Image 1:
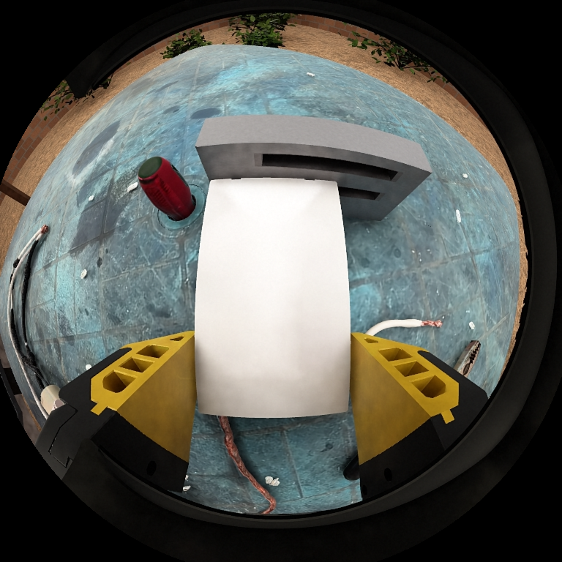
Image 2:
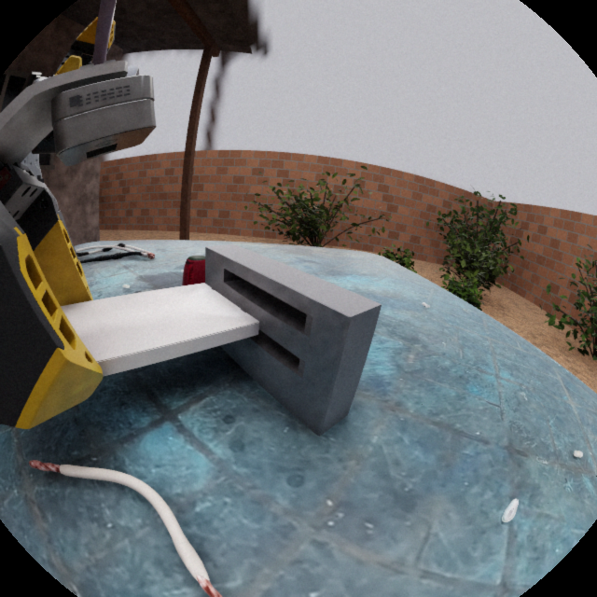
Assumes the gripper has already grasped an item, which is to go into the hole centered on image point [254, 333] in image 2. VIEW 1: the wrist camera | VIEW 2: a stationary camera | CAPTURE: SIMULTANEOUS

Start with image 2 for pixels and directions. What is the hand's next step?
Move the item 20.6 mm toward the bottom of the picture and 23.2 mm nearer to the camera. Then push it straight in.
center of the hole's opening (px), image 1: (323, 189)
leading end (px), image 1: (273, 181)
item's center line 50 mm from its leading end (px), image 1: (272, 265)
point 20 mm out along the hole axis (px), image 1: (326, 218)
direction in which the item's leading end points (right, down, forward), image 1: [-0.01, -0.98, 0.20]
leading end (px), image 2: (227, 304)
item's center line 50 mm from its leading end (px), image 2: (151, 319)
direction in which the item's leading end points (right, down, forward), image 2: [0.71, -0.15, 0.69]
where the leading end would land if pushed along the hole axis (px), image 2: (227, 304)
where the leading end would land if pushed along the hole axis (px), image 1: (273, 181)
